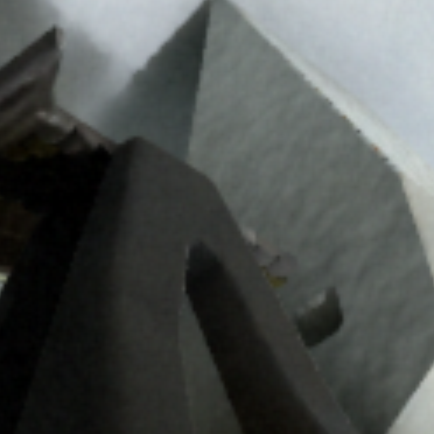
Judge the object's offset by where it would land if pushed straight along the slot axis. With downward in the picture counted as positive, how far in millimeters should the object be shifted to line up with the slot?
+4.3 mm
